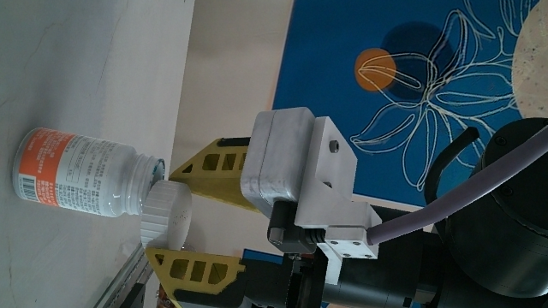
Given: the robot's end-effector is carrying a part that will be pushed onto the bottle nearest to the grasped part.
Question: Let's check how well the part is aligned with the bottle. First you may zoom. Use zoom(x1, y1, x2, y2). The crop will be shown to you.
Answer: zoom(60, 128, 240, 308)
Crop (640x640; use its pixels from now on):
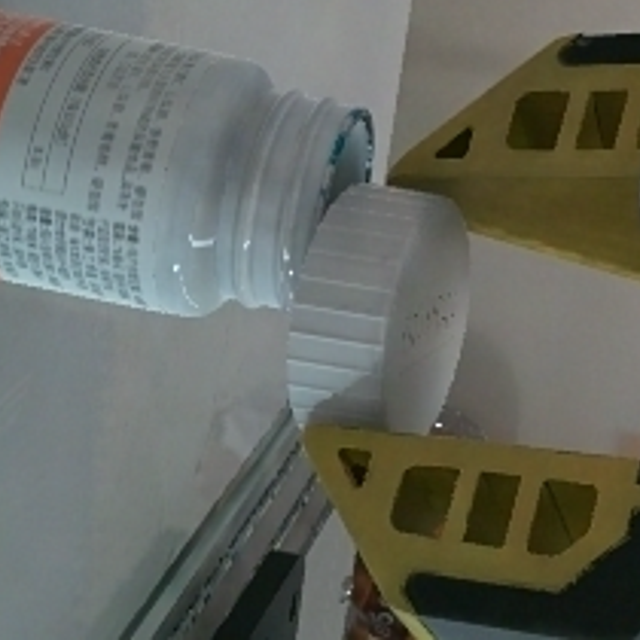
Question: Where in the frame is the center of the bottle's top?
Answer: (345, 212)
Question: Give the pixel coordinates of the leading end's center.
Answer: (340, 310)
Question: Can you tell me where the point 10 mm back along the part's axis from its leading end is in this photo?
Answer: (399, 320)
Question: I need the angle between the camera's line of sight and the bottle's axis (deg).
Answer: 79°
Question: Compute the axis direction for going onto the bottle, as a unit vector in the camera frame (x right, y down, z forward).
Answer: [-0.98, -0.20, 0.00]
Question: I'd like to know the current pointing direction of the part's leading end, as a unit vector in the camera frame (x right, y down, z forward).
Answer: [-0.98, -0.14, 0.16]
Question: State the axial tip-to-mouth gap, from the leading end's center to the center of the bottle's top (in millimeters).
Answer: 4.1 mm
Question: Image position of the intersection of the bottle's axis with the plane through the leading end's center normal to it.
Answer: (369, 216)
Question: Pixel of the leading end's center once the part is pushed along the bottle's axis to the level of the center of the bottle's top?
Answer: (315, 305)
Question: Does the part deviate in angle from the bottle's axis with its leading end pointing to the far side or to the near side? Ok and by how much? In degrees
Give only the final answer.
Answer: Far side, 9°
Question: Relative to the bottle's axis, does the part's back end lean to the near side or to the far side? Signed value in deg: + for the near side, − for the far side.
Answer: 9
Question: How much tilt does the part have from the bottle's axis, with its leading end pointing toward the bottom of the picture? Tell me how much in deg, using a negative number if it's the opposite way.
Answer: 2
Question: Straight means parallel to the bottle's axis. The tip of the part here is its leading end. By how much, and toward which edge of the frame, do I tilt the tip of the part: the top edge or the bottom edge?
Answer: 2° toward the top edge
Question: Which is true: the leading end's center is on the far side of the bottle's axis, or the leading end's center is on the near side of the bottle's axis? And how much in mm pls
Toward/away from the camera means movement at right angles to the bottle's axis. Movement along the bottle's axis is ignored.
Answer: Unclear from this view: probably between 10.0 mm to the near side and 1.0 mm to the far side. A closer look or another angle would help.
